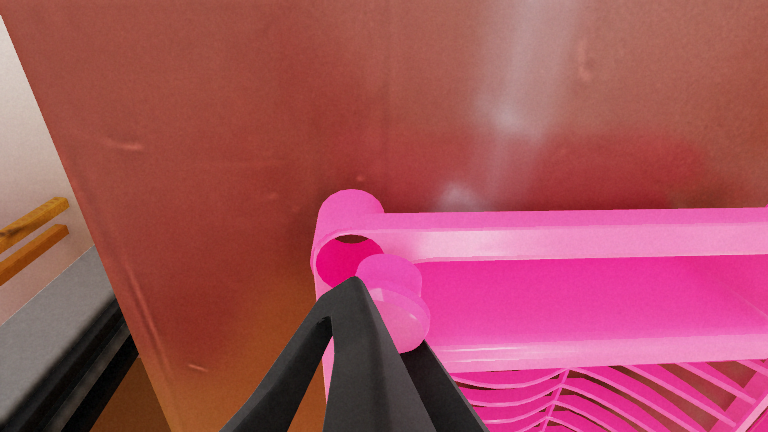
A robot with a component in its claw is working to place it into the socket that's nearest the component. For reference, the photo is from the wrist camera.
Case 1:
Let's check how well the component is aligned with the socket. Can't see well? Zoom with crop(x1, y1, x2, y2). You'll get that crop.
crop(190, 120, 460, 390)
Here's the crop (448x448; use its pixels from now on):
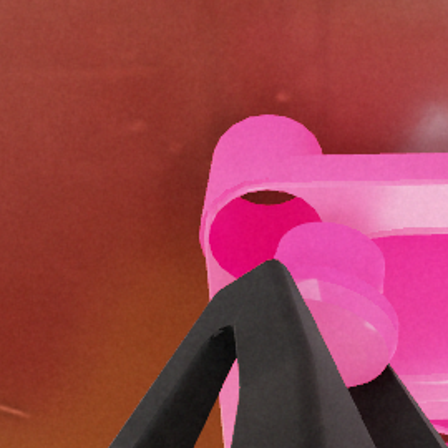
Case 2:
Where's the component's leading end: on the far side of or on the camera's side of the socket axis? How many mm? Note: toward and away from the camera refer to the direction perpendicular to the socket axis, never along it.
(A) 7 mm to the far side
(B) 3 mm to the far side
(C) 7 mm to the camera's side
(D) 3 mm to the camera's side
B
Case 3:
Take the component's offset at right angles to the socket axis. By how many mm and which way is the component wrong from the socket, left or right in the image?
13 mm right
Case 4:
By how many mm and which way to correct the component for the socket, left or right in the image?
13 mm left
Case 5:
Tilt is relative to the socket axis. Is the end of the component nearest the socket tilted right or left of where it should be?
right
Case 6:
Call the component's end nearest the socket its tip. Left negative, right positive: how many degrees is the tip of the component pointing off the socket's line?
14.6°
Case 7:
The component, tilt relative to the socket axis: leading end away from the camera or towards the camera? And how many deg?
10.5° towards
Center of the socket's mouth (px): (267, 239)
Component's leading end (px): (330, 260)
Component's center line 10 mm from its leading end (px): (321, 300)
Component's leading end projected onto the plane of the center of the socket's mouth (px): (328, 246)
